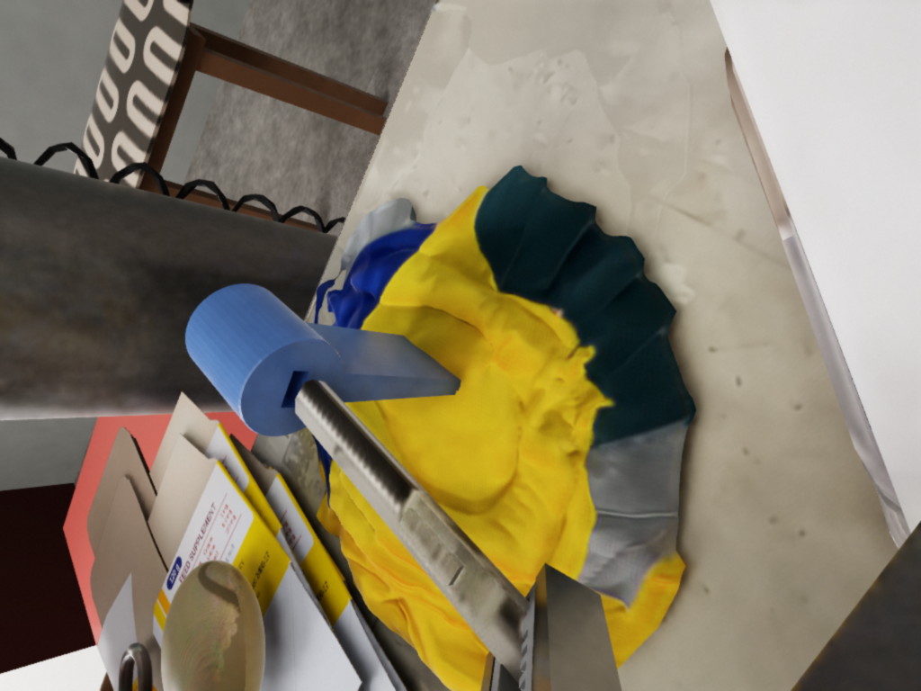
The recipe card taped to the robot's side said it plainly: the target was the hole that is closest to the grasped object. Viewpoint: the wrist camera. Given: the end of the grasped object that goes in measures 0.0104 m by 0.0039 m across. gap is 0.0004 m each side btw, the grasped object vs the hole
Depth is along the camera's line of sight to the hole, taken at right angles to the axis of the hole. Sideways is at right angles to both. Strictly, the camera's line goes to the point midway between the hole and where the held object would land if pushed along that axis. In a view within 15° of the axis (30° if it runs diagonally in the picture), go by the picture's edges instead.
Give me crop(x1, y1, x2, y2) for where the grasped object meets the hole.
crop(270, 350, 430, 510)
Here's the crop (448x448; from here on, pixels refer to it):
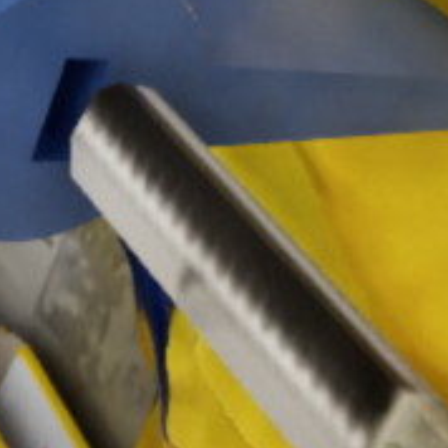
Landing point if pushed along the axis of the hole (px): [95, 113]
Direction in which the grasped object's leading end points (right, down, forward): [-0.62, -0.48, 0.62]

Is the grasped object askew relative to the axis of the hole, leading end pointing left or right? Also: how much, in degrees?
Right, 2.3 degrees

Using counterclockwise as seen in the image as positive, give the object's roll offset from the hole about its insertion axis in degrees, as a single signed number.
-8.3

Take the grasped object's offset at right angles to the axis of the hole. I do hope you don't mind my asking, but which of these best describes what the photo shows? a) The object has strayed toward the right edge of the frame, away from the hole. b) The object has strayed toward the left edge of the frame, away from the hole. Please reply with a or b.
a
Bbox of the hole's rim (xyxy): [29, 58, 109, 161]
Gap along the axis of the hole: 0.8 mm
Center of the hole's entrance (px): [69, 110]
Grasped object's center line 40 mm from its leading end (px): [327, 378]

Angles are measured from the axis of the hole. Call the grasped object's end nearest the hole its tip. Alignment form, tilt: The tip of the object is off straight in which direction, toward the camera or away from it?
The tip is off straight by 1.9° away from the camera.

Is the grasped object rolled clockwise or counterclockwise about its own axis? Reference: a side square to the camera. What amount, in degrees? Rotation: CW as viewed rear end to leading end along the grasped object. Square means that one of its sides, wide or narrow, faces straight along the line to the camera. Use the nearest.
Counterclockwise, 30.3 degrees
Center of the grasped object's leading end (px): [99, 117]
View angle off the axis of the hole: 44.8 degrees

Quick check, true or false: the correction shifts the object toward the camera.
True
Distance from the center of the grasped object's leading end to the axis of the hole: 3.0 mm
